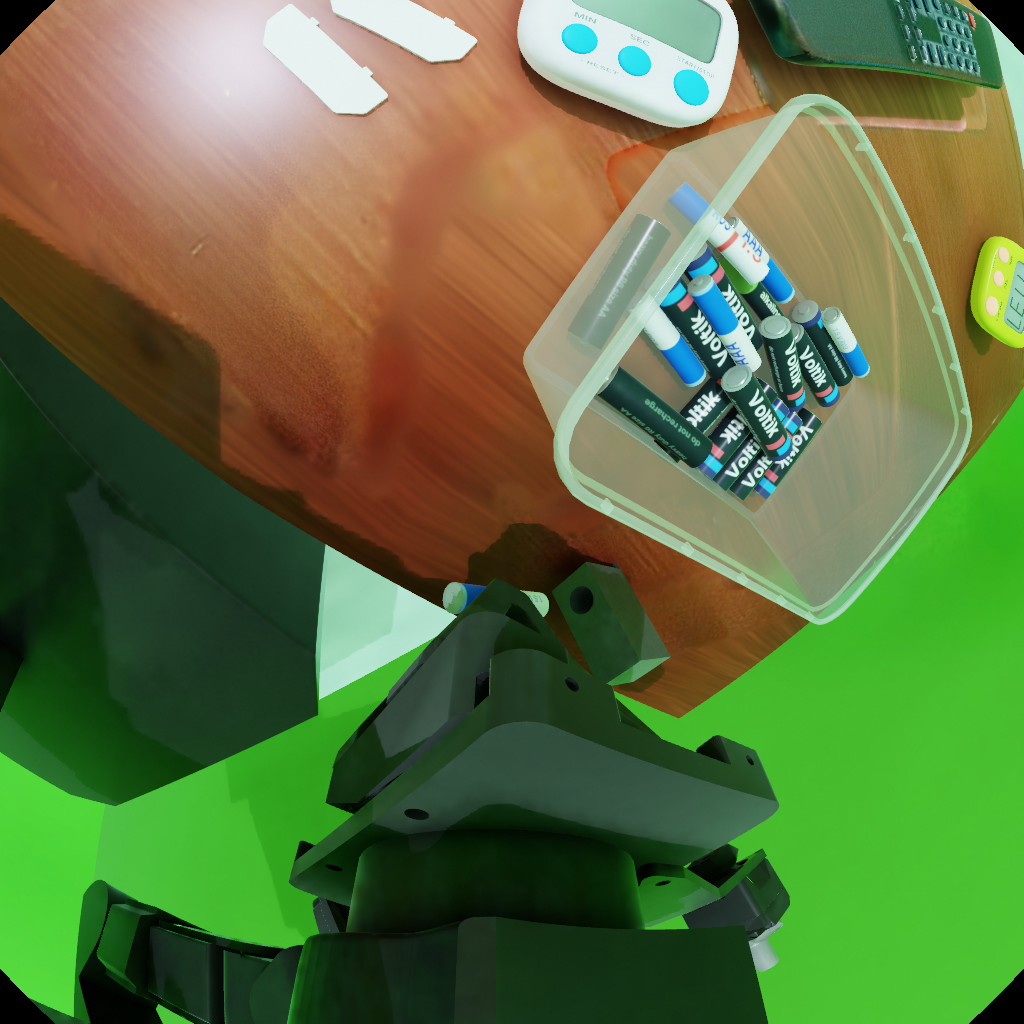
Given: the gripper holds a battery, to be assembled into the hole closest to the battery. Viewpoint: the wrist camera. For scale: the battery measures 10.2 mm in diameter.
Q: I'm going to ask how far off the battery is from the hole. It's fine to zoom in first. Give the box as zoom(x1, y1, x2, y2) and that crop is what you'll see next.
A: zoom(500, 540, 630, 670)
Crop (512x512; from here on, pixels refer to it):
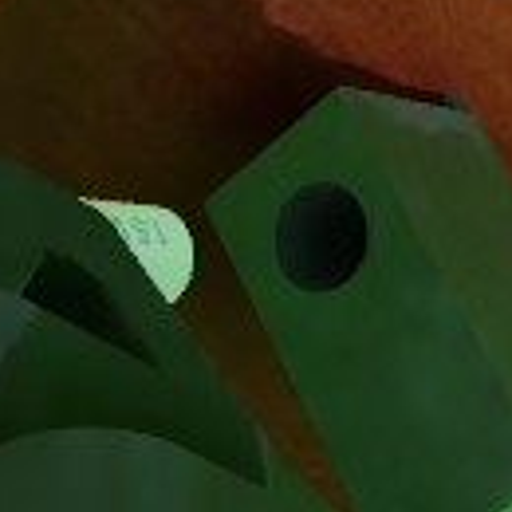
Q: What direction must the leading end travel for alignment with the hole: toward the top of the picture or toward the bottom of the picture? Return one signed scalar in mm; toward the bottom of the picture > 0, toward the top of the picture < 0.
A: -3.9
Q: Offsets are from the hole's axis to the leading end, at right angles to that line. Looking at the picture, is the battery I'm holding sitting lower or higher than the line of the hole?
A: lower
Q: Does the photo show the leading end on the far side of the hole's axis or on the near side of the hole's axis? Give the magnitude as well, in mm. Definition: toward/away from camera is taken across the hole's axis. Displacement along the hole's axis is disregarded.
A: 2.5 mm to the near side
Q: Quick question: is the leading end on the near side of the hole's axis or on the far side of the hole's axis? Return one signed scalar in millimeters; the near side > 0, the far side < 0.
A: 2.5
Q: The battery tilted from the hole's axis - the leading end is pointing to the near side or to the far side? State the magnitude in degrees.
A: 0.1° to the far side
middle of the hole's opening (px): [320, 237]
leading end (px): [155, 259]
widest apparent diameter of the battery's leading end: 103 px
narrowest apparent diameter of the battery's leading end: 80 px
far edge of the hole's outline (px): [274, 233]
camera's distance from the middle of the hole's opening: 21.2 cm
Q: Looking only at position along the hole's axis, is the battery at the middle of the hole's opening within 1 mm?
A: no
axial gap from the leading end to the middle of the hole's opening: 31.4 mm
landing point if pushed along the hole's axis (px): [334, 273]
